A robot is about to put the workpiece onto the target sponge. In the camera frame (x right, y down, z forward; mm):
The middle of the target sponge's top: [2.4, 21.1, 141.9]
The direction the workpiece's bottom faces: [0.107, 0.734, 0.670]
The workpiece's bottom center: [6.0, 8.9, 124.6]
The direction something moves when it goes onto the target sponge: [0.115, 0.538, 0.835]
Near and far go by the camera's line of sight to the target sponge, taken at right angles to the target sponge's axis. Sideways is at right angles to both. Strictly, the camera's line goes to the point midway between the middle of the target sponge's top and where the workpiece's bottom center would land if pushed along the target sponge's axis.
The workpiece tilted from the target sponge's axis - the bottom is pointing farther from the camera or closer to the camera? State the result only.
Closer

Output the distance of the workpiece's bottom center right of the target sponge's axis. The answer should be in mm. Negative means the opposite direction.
6.1

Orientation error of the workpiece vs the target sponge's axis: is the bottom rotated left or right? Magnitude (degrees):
Left, 2.5 degrees
